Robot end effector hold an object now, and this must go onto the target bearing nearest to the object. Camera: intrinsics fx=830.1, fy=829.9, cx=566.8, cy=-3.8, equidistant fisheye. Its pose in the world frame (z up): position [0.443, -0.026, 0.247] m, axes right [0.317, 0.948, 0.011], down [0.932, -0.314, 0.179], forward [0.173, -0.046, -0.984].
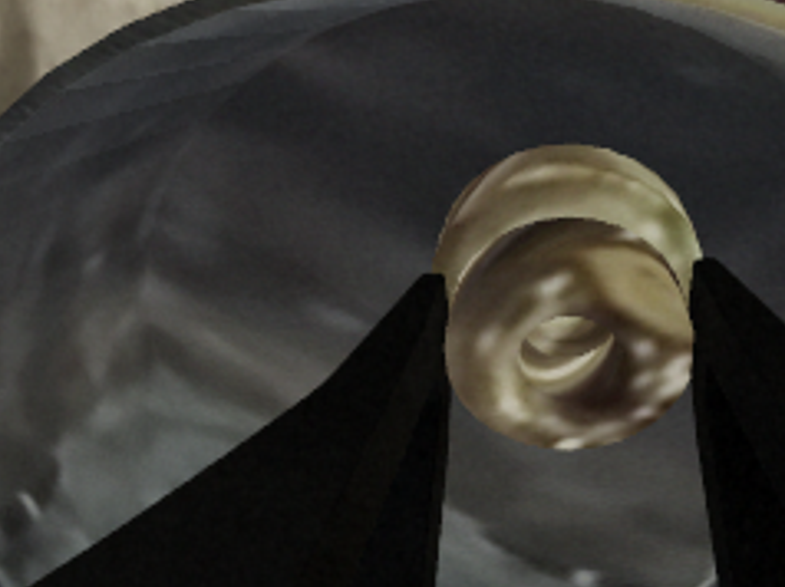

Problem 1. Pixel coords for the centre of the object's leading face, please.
(568, 319)
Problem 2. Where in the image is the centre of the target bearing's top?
(568, 296)
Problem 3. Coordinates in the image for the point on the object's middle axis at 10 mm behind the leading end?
(569, 359)
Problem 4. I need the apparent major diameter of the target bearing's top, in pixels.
276 px
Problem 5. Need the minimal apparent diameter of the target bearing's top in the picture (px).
232 px
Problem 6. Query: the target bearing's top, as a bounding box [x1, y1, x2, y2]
[430, 169, 706, 403]
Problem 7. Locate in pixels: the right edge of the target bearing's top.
(707, 290)
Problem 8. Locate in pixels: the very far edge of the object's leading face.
(570, 407)
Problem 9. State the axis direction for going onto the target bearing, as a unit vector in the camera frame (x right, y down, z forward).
[-0.01, -0.18, 0.98]
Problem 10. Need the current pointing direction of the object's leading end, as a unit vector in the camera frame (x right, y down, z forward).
[-0.02, -0.19, 0.98]
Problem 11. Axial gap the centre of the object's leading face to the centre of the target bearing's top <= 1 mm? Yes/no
yes
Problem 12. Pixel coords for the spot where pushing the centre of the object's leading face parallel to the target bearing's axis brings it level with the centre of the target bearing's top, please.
(568, 317)
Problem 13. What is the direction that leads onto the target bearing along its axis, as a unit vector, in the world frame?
[0.00, 0.00, -1.00]
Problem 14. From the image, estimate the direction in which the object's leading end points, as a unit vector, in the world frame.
[-0.02, 0.00, -1.00]
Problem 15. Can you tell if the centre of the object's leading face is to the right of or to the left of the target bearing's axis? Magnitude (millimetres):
0 mm
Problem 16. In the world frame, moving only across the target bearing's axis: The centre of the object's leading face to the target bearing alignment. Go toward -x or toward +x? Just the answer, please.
-x
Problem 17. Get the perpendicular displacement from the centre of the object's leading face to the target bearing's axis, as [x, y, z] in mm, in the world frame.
[-3.5, 1.2, 0.0]
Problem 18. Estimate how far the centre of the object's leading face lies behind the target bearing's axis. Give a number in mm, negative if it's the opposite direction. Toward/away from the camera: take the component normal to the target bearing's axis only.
4
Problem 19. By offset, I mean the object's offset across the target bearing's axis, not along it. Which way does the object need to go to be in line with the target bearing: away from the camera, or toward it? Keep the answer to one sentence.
It needs to go toward the camera.
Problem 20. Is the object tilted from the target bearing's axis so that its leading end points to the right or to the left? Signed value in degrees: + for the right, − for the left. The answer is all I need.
0
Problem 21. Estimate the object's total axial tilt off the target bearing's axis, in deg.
1°
